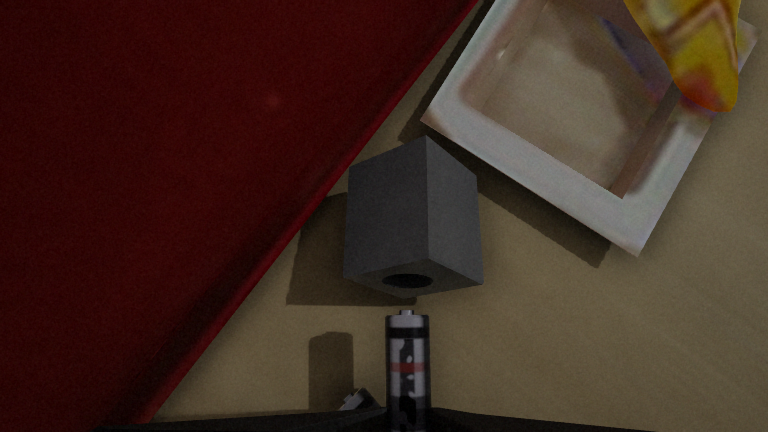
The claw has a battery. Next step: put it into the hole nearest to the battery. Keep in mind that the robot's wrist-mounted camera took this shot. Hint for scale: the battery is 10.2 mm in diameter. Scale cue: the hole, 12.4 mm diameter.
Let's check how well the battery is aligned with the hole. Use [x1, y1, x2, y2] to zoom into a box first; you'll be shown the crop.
[280, 142, 570, 432]
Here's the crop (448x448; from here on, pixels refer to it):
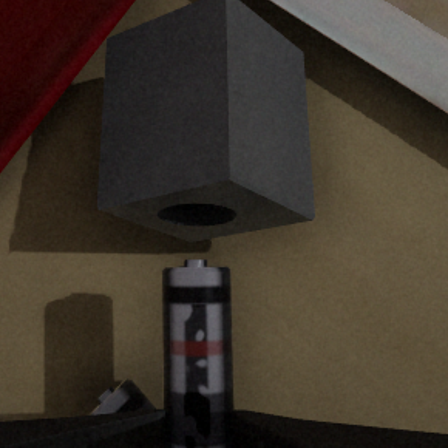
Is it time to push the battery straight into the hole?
Not yet. Swing the battery's back end 15 degrees closer to the camera, pivoting on its leading end. Shift the battery 3 mm farther from the camera. Then push it straight in.
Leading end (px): [195, 259]
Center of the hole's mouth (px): [196, 215]
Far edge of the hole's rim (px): [196, 226]
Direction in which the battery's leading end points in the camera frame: [-0.01, -0.99, 0.16]
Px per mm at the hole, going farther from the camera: 1.8
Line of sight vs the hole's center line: 73 degrees
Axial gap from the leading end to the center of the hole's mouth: 8 mm
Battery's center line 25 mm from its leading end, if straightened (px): [196, 443]
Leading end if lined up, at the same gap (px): [196, 264]
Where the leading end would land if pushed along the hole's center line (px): [195, 209]
